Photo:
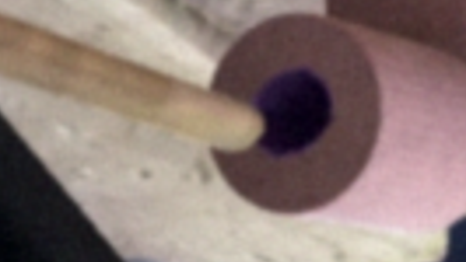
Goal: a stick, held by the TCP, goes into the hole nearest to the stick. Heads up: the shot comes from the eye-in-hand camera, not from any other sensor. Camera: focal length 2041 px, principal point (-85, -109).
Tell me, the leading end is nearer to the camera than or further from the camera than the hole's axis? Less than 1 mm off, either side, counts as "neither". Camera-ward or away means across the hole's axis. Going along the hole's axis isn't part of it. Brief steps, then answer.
Leading end at (241, 128), hole at (290, 112)
Gap along the axis ≈ 5.9 mm
Pushed straight in, it lands at (279, 136)
Its miss has a component of 5.8 px further from the camera
Scale that way ≈ 10.84 px/mm
Offset = 5.8 / 10.84 = 0.5 mm
Answer: neither
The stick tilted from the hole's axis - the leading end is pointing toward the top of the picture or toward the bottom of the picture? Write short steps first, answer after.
Leading end at (241, 128)
30 mm back along its center line: (16, 50)
If it were straight, that would be at (5, 81)
The difference has a component of 33.0 px toward the top of the picture
At about 14.79 px/mm, that's 33.0 / 14.79 = 2.2 mm
Its tail end leans asin(2.2 / 30) = 4° that way, so its leading end points toward the bottom of the picture
Answer: Down
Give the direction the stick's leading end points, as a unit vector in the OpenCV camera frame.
[0.62, 0.26, 0.74]
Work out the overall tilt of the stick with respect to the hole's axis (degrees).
4°
